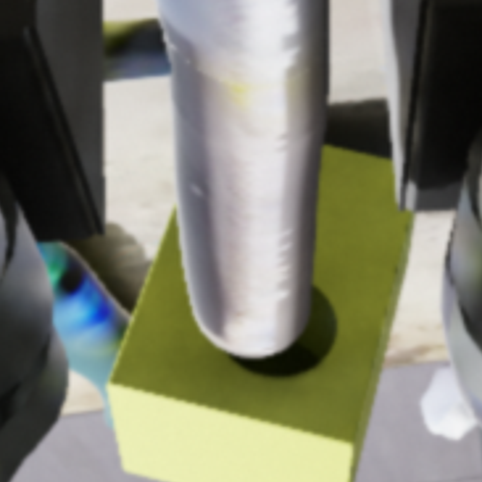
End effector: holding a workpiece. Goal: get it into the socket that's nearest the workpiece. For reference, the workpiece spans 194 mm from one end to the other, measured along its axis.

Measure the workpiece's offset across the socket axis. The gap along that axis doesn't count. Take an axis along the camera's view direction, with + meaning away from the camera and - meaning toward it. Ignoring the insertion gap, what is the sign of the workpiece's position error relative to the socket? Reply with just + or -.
-

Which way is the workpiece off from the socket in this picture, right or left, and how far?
Left, 4 mm

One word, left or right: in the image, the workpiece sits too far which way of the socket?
left

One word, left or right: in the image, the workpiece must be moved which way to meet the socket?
right

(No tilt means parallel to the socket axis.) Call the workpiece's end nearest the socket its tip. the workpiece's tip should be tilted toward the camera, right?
yes
